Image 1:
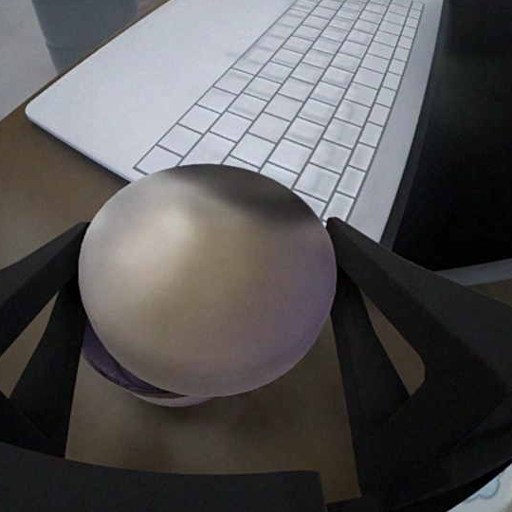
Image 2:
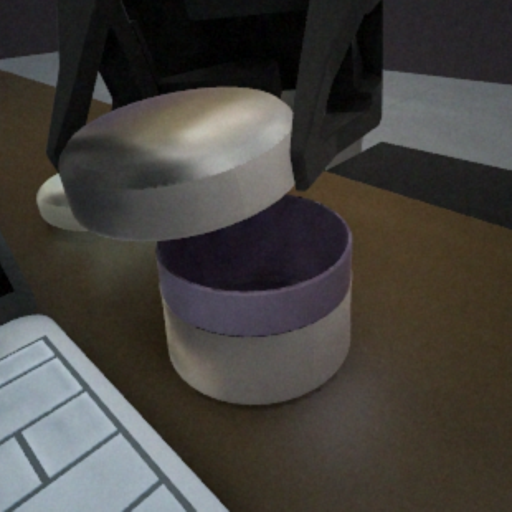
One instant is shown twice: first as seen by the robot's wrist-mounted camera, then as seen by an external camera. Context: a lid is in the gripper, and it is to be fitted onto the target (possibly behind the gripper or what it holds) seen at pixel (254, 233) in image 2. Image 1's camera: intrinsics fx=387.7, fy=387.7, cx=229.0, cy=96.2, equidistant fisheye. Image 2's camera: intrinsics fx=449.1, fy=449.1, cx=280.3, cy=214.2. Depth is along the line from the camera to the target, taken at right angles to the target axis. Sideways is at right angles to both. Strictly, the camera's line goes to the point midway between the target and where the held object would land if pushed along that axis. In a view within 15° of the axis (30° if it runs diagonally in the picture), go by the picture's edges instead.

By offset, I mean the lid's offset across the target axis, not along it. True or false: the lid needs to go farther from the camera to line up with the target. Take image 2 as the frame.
False

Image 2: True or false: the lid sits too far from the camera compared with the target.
True

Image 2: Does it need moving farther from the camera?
No.

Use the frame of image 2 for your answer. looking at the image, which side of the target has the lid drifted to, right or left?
left

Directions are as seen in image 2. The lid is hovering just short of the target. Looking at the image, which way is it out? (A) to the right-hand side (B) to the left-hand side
B

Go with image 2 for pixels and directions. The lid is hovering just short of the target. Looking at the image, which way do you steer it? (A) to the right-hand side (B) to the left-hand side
A

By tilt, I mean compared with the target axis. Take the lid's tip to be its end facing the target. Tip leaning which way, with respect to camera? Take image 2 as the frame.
Away from the camera.

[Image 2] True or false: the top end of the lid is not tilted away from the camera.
True

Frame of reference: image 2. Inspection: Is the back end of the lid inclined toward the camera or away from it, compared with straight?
The back end is inclined 4° toward the camera.

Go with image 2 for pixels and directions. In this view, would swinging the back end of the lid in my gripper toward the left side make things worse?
Yes

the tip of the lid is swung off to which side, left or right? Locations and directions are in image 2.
right
